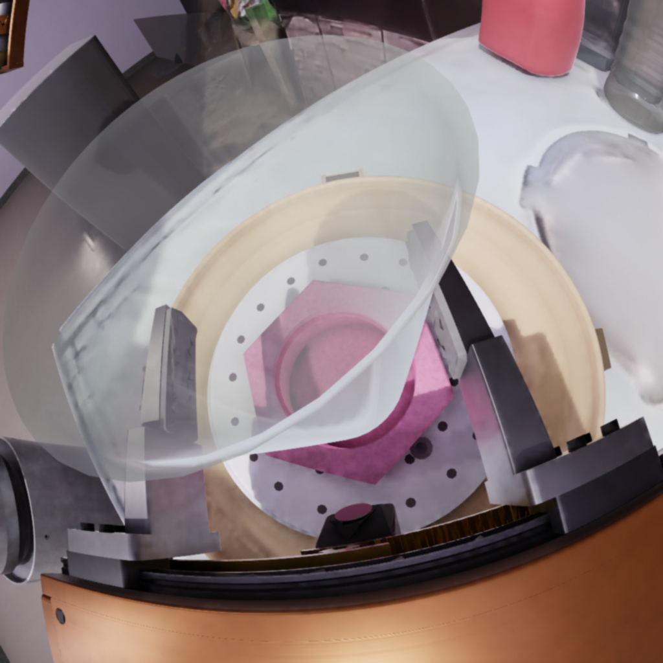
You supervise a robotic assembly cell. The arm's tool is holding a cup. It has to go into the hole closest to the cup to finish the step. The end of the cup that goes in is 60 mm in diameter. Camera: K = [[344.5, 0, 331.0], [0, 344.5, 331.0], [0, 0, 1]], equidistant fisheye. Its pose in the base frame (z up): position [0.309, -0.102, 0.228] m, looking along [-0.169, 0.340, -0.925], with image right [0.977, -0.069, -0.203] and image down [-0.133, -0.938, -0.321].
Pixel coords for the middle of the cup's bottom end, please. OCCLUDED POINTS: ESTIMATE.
(338, 373)

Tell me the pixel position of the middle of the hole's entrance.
(341, 374)

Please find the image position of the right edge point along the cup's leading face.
(404, 369)

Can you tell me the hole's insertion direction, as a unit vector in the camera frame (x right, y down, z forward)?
[0.20, 0.32, 0.93]

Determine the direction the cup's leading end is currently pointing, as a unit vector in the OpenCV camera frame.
[0.23, 0.36, 0.90]

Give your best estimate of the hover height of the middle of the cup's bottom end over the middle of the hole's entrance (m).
0.0049

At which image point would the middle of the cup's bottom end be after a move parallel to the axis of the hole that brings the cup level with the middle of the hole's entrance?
(340, 376)

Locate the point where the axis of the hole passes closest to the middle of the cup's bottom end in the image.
(339, 371)

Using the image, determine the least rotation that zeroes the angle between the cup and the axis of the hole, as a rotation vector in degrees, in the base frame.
[3, 2, 0]

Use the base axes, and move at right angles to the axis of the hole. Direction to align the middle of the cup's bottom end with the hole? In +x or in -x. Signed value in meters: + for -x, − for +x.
-0.0005

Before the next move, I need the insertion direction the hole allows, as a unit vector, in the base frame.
[0.00, 0.00, -1.00]

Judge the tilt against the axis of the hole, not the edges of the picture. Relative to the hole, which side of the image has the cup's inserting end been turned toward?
Right

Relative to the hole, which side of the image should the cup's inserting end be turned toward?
Left

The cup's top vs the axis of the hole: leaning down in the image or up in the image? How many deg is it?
3° up

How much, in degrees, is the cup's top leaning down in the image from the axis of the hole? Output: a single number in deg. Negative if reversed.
-3

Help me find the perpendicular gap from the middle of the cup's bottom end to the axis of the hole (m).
0.0009
